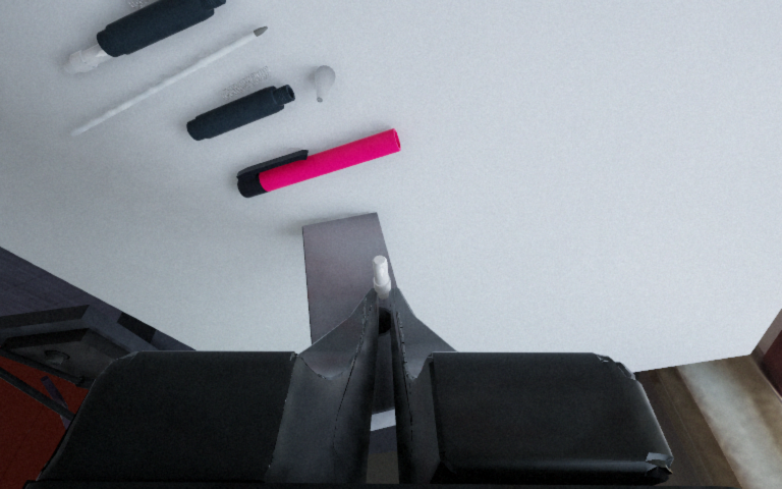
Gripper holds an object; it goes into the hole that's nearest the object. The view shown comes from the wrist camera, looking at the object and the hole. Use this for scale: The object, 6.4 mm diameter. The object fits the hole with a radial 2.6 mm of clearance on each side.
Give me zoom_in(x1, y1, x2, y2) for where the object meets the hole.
zoom_in(310, 220, 440, 350)
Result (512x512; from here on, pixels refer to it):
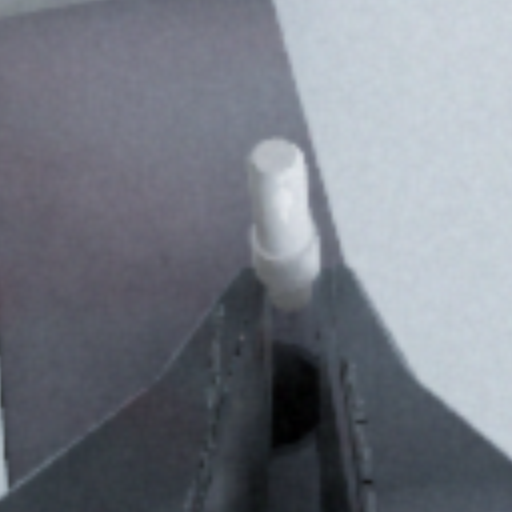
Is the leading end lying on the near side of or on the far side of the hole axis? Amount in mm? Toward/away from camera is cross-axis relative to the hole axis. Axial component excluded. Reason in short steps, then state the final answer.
Leading end at [290, 292], hole at [272, 398]
Gap along the axis ≈ 15.7 mm
Pushed straight in, it lands at [300, 373]
Its miss has a component of 20.8 px to the far side
Scale that way ≈ 8.19 px/mm
Offset = 20.8 / 8.19 = 2.5 mm
Answer: 2.5 mm to the far side
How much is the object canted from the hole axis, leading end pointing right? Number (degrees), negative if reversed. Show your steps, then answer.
Leading end at [290, 292]
20 mm back along its center line: [276, 169]
If it were straight, that would be at [275, 168]
The difference has a component of 0.8 px right
At about 11.15 px/mm, that's 0.8 / 11.15 = 0.1 mm
Its tail end leans asin(0.1 / 20) = 0° that way
Answer: 0
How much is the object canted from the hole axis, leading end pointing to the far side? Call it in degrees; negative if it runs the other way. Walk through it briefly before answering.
Leading end at [290, 292]
20 mm back along its center line: [276, 169]
If it were straight, that would be at [275, 168]
The difference has a component of 1.0 px to the near side
At about 8.74 px/mm, that's 1.0 / 8.74 = 0.1 mm
Its tail end leans asin(0.1 / 20) = 0° that way
Answer: 0
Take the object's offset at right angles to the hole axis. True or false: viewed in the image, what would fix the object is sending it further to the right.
False
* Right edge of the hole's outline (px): [326, 390]
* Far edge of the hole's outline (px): [266, 351]
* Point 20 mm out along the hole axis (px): [256, 294]
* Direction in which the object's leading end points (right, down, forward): [0.05, 0.65, 0.76]
